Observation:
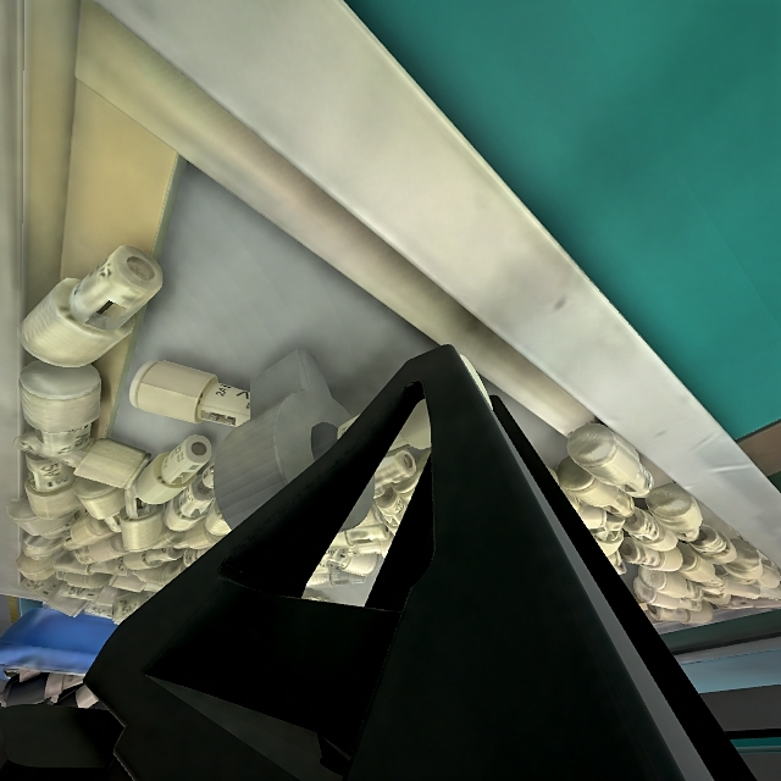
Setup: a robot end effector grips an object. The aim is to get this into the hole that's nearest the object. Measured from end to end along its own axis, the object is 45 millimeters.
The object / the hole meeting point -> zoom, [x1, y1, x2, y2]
[250, 310, 540, 600]
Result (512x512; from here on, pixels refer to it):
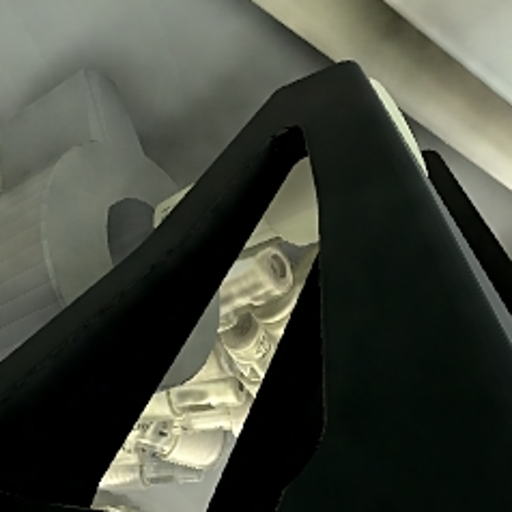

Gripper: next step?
Swing the object's rear end 3° farther from the camera, pivoting on its leading end. Then push it straight in.
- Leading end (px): x=175, y=239
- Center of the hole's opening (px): x=147, y=252
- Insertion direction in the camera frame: [-0.83, 0.44, 0.35]
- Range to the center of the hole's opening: 10.3 cm
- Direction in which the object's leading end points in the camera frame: [-0.80, 0.44, 0.41]
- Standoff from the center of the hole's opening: 0.0064 m
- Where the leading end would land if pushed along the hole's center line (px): x=148, y=252
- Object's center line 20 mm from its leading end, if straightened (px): x=267, y=195
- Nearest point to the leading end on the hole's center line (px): x=173, y=239
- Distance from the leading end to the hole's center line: 0.0005 m
